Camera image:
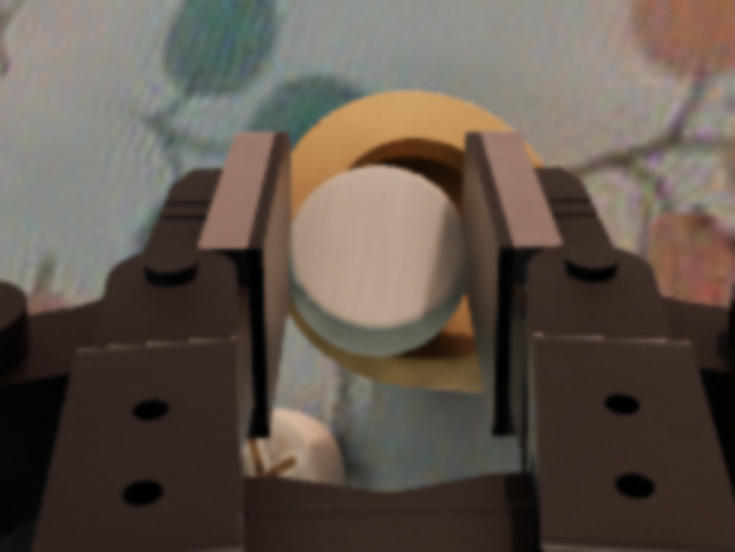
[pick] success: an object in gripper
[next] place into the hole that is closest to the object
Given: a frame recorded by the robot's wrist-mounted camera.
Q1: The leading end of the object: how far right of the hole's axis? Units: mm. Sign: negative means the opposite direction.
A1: -3.0
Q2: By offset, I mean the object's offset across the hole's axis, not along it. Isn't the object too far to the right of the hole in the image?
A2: No
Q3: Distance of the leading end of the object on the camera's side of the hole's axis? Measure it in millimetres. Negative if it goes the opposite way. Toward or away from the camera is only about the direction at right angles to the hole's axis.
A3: +12.5
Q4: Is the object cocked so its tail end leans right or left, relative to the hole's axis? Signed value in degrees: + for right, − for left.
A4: -8
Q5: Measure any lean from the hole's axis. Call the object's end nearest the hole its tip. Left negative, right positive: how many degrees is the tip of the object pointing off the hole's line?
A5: 8°
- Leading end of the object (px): (378, 274)
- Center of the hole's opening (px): (422, 216)
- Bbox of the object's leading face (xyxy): [291, 195, 464, 358]
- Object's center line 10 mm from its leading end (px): (377, 244)
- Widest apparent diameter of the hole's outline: 178 px
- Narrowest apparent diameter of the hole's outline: 160 px
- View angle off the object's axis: 22 degrees
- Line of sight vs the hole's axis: 26 degrees
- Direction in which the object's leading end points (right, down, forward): [-0.02, 0.54, 0.84]
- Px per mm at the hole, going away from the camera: 6.3
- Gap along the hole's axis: 4.5 mm
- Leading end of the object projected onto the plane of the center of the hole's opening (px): (373, 286)
